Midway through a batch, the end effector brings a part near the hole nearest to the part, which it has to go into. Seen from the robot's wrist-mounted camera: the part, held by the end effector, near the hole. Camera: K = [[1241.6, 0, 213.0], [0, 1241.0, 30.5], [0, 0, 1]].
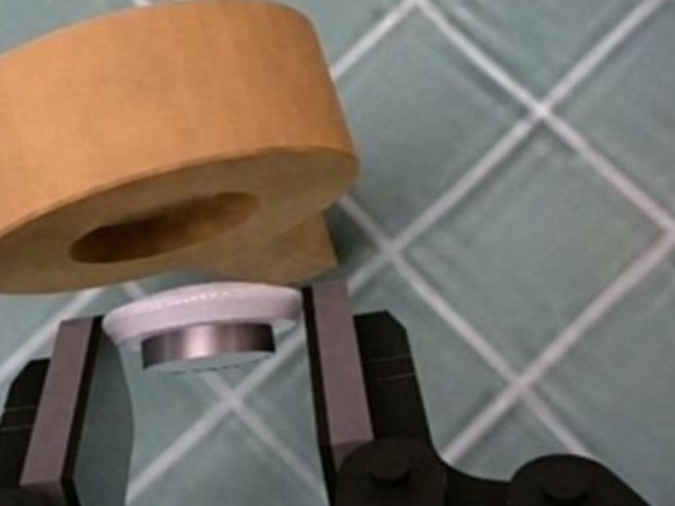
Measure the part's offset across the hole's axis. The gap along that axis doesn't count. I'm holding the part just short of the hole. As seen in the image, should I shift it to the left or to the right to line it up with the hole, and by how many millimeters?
To the left, 2.8 mm

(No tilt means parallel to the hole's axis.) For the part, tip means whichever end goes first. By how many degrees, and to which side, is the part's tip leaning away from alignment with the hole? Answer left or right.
9 degrees, right

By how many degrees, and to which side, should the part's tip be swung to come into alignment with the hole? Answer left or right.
9 degrees, left

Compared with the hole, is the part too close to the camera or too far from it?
Too close

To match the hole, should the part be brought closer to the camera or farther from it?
Farther

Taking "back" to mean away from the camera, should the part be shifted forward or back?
back
